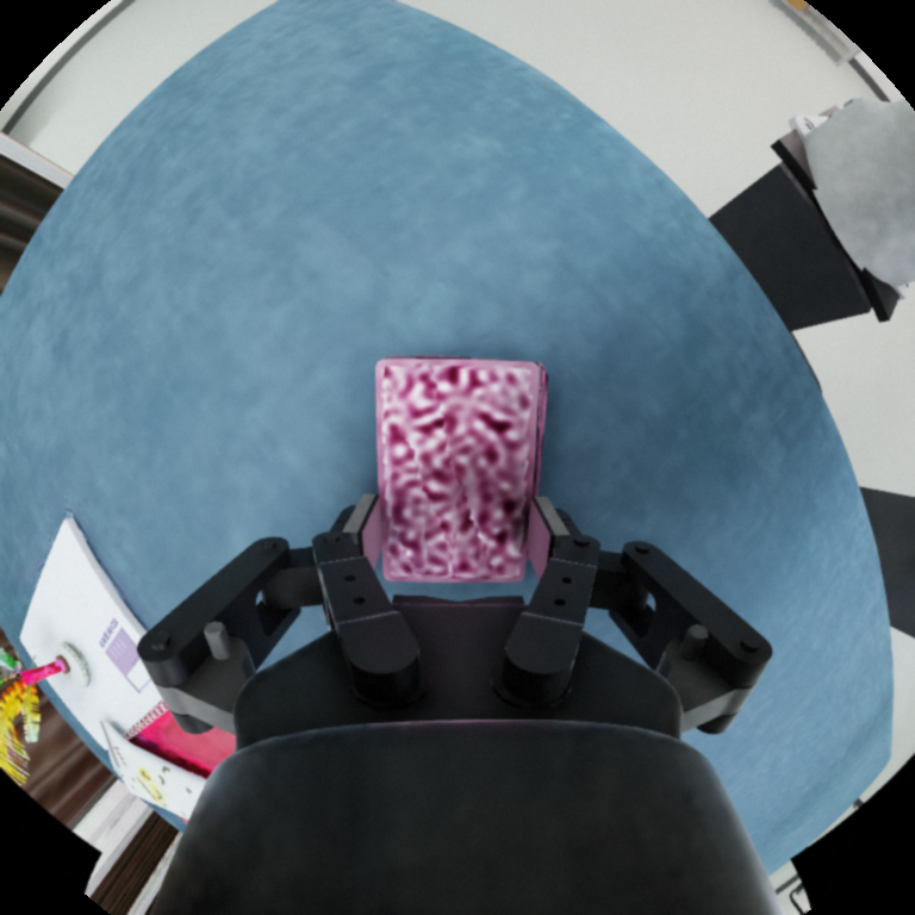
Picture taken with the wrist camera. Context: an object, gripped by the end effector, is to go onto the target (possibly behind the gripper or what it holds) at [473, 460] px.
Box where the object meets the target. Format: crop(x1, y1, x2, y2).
crop(290, 260, 660, 630)
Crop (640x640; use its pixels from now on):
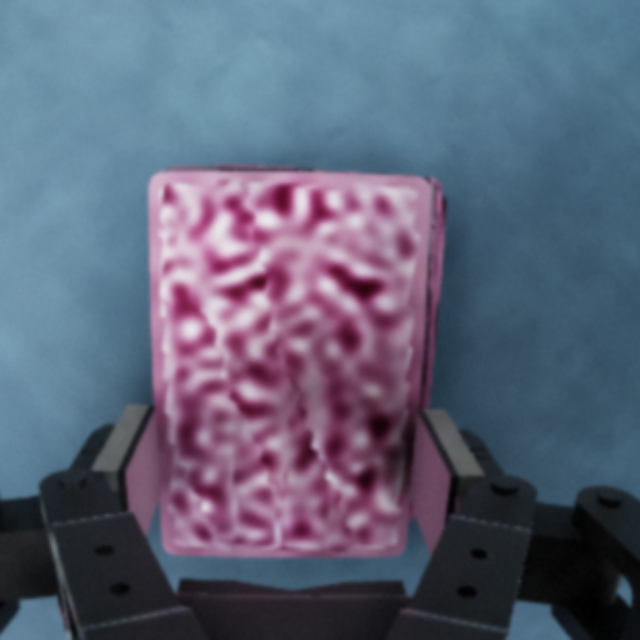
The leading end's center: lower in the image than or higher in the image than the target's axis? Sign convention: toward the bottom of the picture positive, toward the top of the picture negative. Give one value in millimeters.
3.8
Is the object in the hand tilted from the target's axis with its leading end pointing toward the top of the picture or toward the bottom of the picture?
Up
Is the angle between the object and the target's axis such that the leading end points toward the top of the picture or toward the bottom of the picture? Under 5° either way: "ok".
Up
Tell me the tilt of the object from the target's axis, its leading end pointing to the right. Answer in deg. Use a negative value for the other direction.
-0.5
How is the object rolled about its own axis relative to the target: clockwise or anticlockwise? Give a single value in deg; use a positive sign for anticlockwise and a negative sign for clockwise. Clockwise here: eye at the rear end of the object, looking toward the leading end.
1.0
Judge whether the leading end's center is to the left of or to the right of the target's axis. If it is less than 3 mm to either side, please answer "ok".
Left
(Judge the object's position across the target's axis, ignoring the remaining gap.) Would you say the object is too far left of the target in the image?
Yes
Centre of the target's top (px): [317, 347]
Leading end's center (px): [291, 371]
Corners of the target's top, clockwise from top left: [210, 162], [444, 178], [417, 522], [193, 511]
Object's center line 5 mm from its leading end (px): [291, 377]
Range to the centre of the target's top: 17.2 cm
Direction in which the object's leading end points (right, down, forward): [-0.02, -0.24, 0.97]
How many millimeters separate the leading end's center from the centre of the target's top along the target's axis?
Hard to tell when looking along the axis: roughly 13 to 31 mm. A look from the side would help.
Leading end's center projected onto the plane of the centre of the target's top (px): [290, 362]
